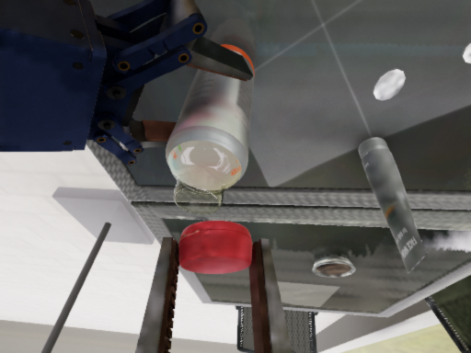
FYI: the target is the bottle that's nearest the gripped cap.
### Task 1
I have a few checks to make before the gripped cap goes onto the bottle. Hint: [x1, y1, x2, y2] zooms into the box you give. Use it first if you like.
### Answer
[130, 100, 320, 290]
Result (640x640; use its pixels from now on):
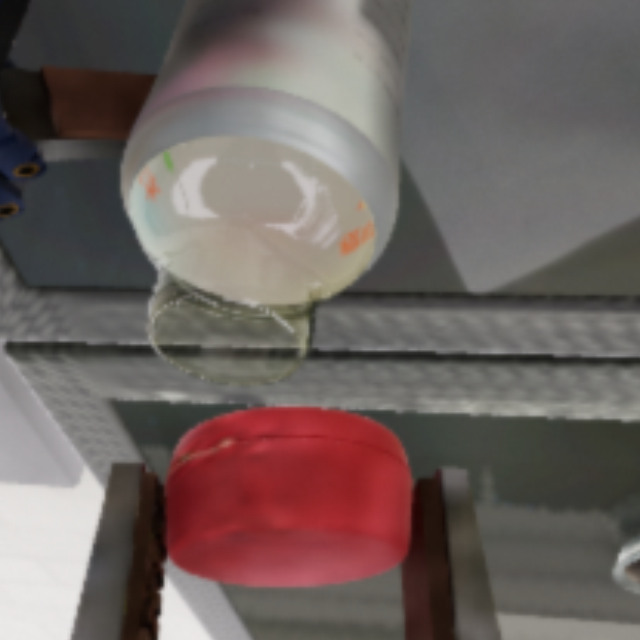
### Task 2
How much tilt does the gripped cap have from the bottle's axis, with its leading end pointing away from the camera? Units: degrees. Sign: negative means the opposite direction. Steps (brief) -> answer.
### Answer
Leading end at [290, 449]
10 mm back along its center line: [289, 509]
If it were straight, that would be at [282, 507]
The difference has a component of 2.0 px further from the camera
At about 2.57 px/mm, that's 2.0 / 2.57 = 0.8 mm
Its rear end leans asin(0.8 / 10) = 5° that way, so its leading end points nearer to the camera
So: -5
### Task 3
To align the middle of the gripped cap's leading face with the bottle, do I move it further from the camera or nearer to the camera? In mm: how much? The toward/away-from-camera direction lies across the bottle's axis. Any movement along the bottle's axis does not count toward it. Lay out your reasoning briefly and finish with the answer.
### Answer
Leading end at [290, 449], bottle at [226, 344]
Gap along the axis ≈ 21.3 mm
Pushed straight on, it lands at [307, 342]
Its miss has a component of 16.0 px nearer to the camera
Scale that way ≈ 3.0 px/mm
Offset = 16.0 / 3.0 = 5.3 mm
So: 5.3 mm further
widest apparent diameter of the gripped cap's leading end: 226 px
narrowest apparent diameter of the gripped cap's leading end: 85 px
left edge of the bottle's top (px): [146, 329]
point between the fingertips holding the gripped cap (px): [290, 496]
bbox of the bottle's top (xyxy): [147, 294, 304, 387]
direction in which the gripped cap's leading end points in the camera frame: [-0.03, -0.82, 0.57]
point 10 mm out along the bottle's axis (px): [215, 391]
